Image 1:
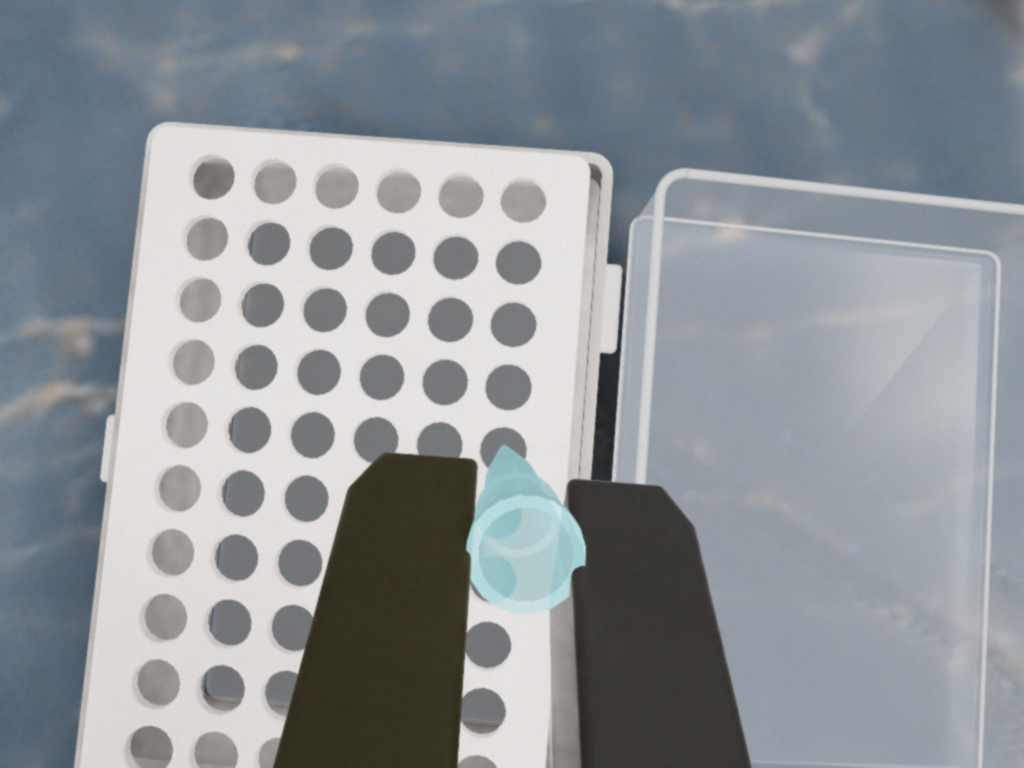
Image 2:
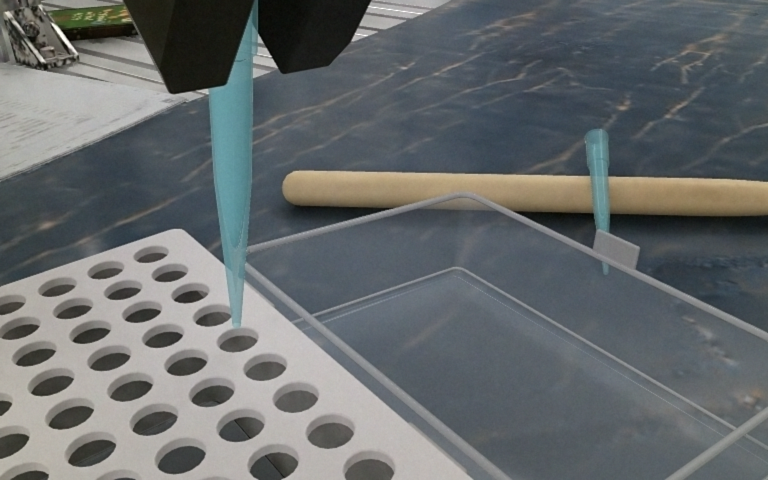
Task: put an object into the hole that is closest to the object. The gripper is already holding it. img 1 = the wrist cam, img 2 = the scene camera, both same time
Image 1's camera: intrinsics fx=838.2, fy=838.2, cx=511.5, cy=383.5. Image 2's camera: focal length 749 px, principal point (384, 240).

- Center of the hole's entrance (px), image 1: (503, 450)
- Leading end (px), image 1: (504, 450)
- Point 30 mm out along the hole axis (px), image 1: (496, 451)
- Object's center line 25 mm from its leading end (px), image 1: (509, 471)
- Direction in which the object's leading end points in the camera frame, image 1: [-0.03, -0.04, 1.00]
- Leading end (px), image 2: (236, 325)
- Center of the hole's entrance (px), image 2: (237, 339)
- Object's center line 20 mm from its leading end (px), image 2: (234, 235)
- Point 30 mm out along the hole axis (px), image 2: (215, 198)
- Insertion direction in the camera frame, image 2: [0.03, 0.87, 0.49]
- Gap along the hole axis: 3.1 mm
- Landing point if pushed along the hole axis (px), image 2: (238, 338)
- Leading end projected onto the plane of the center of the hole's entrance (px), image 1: (505, 449)
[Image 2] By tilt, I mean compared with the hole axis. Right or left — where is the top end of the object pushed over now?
It is pushed over to the right.
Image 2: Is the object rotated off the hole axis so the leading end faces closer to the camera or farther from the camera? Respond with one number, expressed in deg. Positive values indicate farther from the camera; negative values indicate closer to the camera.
4
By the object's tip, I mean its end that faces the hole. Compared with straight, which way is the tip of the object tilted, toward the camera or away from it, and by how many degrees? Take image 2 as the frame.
Away from the camera, 4°
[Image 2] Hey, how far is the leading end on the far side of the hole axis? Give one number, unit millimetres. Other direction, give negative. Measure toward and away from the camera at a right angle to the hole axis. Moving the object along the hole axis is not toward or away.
0.2
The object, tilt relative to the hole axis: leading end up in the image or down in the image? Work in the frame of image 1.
Up
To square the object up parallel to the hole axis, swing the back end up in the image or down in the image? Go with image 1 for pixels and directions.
Up
